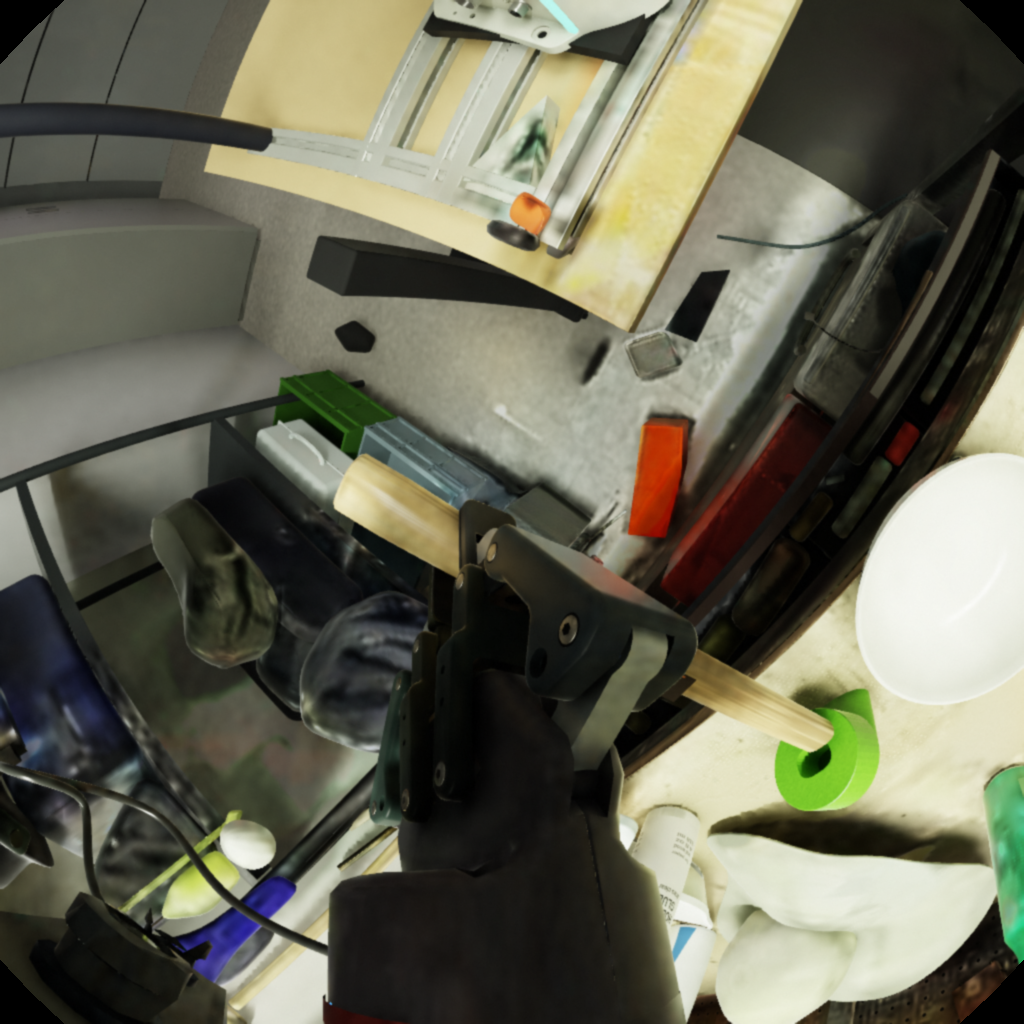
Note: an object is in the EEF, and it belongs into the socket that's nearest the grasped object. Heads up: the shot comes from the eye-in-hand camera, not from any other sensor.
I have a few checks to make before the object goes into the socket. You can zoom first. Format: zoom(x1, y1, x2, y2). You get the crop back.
zoom(720, 640, 880, 800)
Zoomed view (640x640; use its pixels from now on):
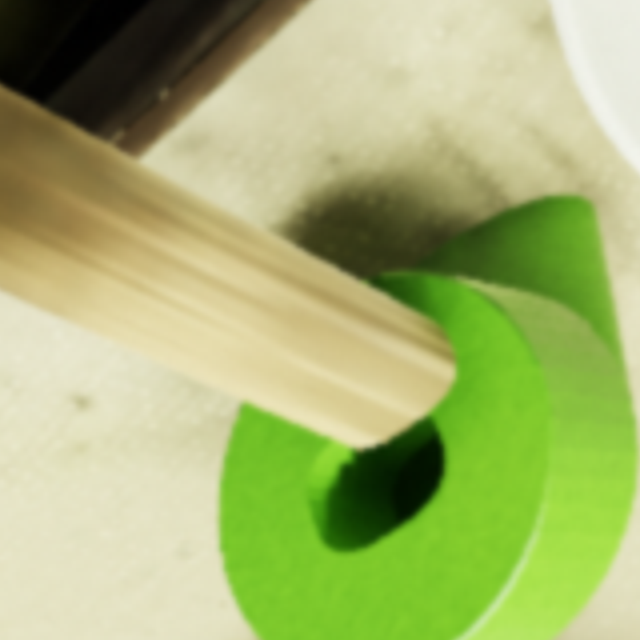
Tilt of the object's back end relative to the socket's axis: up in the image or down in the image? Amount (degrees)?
Up, 9°
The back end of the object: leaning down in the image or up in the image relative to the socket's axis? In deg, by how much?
Up, 9°
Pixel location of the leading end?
(394, 385)
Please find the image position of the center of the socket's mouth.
(375, 476)
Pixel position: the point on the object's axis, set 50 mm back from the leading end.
(211, 296)
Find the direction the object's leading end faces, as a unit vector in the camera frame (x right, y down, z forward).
[0.85, 0.51, 0.15]
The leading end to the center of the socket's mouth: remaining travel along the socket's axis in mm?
5.3 mm
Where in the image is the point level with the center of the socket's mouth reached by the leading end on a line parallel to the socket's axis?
(412, 388)
